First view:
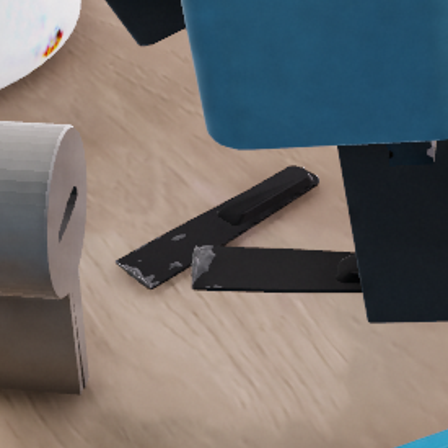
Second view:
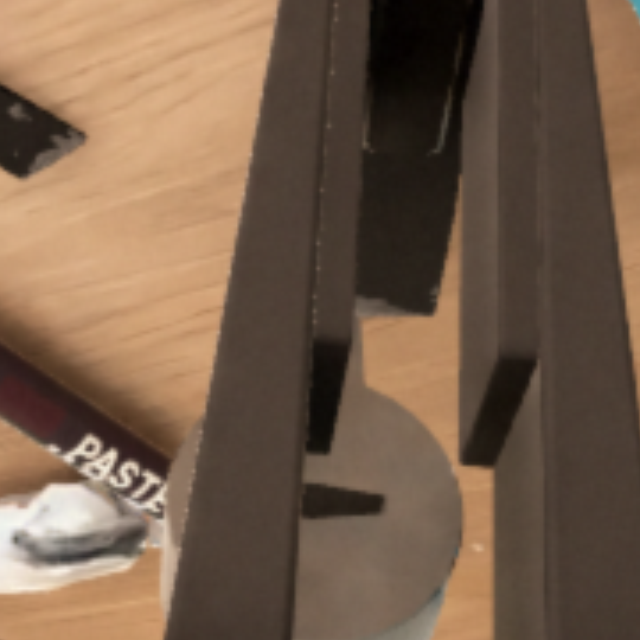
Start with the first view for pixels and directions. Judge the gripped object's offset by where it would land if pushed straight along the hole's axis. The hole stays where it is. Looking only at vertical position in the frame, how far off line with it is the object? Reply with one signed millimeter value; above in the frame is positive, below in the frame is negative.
-10 mm

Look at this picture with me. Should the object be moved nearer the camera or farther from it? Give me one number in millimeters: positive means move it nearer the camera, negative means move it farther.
+3 mm

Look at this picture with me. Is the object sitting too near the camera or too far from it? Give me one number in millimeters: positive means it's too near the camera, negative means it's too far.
-3 mm

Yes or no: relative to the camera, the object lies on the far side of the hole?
Yes

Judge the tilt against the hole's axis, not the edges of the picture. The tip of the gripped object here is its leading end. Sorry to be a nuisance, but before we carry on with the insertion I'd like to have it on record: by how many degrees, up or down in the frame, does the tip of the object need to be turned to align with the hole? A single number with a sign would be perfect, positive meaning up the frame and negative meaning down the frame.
+3°

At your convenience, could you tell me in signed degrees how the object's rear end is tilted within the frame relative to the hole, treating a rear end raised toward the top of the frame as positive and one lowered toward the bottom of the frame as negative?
+3°

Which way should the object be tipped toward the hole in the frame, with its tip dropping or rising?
rising
